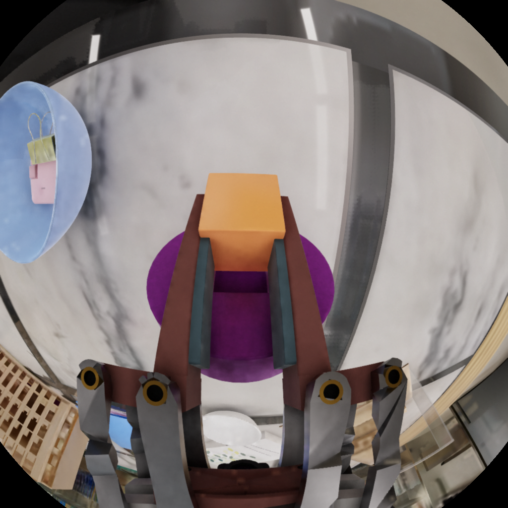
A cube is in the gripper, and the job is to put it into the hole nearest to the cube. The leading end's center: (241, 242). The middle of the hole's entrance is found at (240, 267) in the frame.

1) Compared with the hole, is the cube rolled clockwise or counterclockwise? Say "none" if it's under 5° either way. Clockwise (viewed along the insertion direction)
none

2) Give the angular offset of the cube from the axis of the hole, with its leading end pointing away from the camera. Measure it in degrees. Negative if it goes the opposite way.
16

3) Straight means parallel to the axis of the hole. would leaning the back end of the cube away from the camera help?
yes

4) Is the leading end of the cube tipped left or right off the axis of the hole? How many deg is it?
0°

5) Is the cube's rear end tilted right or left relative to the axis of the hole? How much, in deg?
0°
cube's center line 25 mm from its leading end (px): (242, 202)
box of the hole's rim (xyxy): [207, 246, 273, 292]
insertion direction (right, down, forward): [-0.05, 0.75, 0.66]
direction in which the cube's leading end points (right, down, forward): [-0.06, 0.54, 0.84]
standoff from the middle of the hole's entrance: 15.9 mm
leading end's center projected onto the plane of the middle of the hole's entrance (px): (240, 267)
